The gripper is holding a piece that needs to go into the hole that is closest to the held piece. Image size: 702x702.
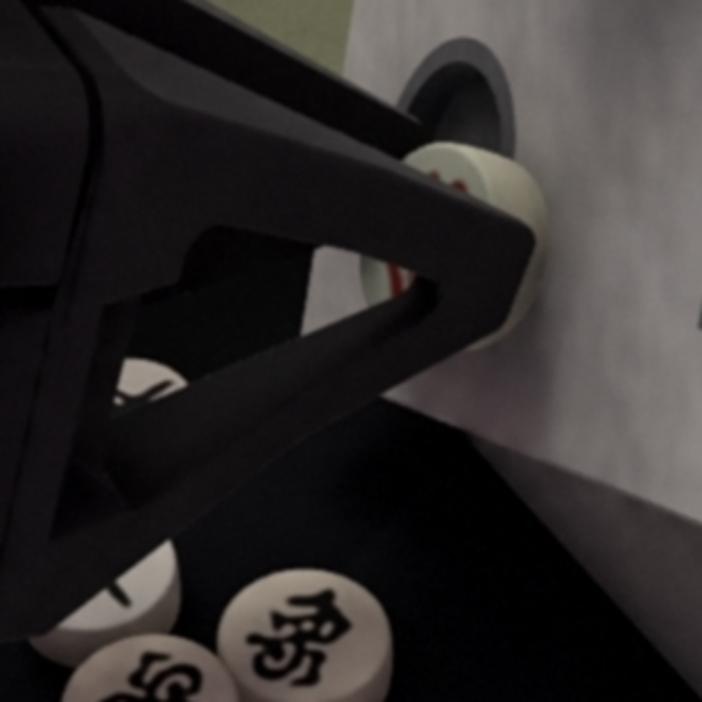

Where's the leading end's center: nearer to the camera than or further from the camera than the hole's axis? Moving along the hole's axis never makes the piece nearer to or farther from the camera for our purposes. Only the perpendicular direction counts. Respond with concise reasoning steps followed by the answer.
Leading end at (479, 254), hole at (441, 170)
Gap along the axis ≈ 2.9 mm
Pushed straight in, it lands at (497, 256)
Its miss has a component of 69.2 px nearer to the camera
Scale that way ≈ 3.72 px/mm
Offset = 69.2 / 3.72 = 18.6 mm
Final answer: nearer
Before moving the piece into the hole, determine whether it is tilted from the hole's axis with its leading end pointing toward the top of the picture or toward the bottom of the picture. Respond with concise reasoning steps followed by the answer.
Leading end at (479, 254)
10 mm back along its center line: (425, 241)
If it were straight, that would be at (415, 246)
The difference has a component of 6.7 px toward the top of the picture
At about 7.64 px/mm, that's 6.7 / 7.64 = 0.9 mm
Its back end leans asin(0.9 / 10) = 5° that way, so its leading end points toward the bottom of the picture
Final answer: down
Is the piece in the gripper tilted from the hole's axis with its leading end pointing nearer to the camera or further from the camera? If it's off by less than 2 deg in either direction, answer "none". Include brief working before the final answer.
If it were straight, the piece would be seen about 58° from end-on
It's seen about 47° from end-on
Its back end leans 58 - 47 = 11° nearer to the camera, so its leading end points further from the camera
Final answer: further
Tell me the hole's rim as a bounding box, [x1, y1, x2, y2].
[387, 61, 501, 277]
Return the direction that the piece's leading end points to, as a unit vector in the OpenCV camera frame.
[0.82, 0.12, 0.57]
